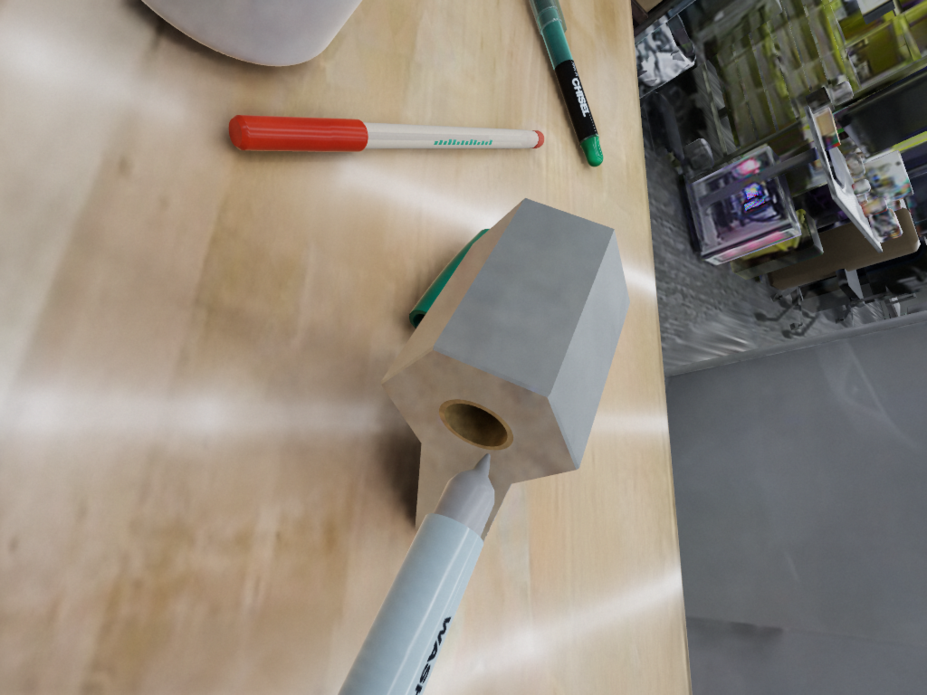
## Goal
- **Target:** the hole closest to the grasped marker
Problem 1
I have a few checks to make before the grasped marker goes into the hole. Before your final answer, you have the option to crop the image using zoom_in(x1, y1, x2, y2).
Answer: zoom_in(290, 305, 680, 695)
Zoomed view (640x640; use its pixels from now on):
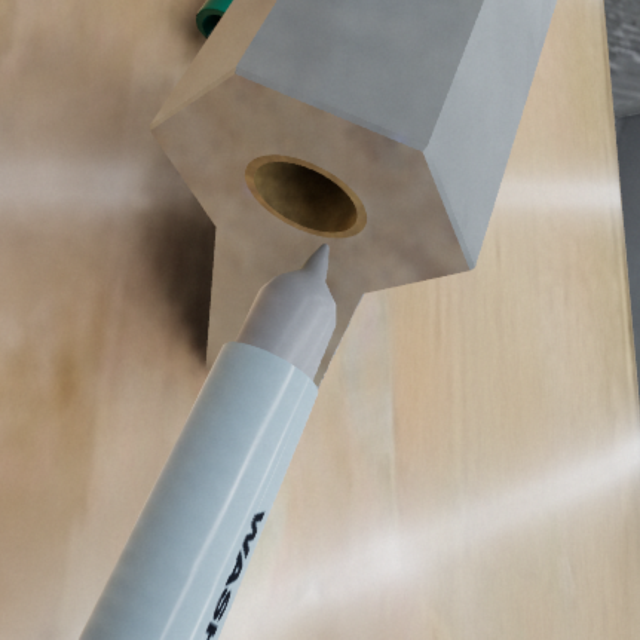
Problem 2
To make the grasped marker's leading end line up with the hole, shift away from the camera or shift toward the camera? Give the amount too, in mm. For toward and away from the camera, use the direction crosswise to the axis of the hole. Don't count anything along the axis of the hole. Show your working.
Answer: Leading end at (325, 245), hole at (304, 198)
Gap along the axis ≈ 3.0 mm
Pushed straight in, it lands at (335, 223)
Its miss has a component of 9.3 px away from the camera
Scale that way ≈ 4.43 px/mm
Offset = 9.3 / 4.43 = 2.1 mm
Answer: Toward, 2.1 mm
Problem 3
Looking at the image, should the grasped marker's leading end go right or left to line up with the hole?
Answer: Left
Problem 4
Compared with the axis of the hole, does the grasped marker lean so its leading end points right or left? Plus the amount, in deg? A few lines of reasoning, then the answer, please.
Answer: Leading end at (325, 245)
30 mm back along its center line: (197, 527)
If it were straight, that would be at (200, 527)
The difference has a component of 2.6 px left
At about 11.45 px/mm, that's 2.6 / 11.45 = 0.2 mm
Its rear end leans asin(0.2 / 30) = 0° that way
Answer: 0°
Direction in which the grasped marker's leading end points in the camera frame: [0.41, -0.71, 0.57]
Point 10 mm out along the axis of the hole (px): (267, 275)
